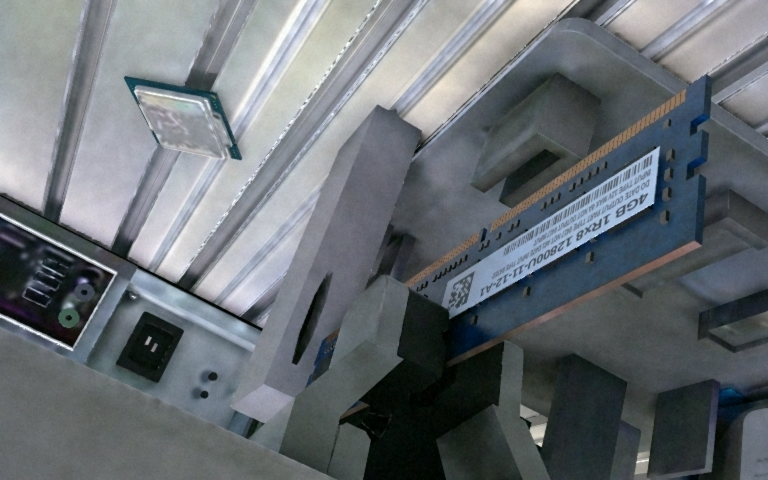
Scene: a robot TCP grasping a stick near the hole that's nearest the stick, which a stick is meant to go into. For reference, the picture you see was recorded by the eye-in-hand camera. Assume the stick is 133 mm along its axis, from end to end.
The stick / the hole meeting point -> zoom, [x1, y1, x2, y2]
[230, 140, 570, 480]
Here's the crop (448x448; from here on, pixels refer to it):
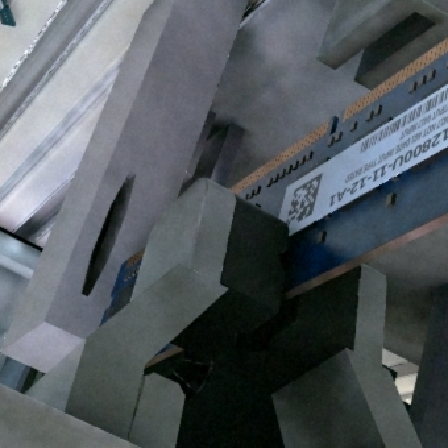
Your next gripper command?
Swing the stick's tail end 2.9° to the left and 2.6° toward the bottom of the picture, pivoting on its leading end. Shift the stick 2.5 mm to the right and 22.0 mm toward the top of the picture. Then push it straight in.
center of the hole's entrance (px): [109, 231]
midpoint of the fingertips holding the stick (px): [269, 236]
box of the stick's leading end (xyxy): [73, 263, 127, 399]
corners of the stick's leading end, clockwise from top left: [121, 263], [127, 266], [79, 399], [73, 396]
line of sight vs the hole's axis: 26.3°
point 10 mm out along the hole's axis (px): [126, 218]
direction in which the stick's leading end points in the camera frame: [-0.47, 0.39, 0.79]
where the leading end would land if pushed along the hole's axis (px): [94, 332]
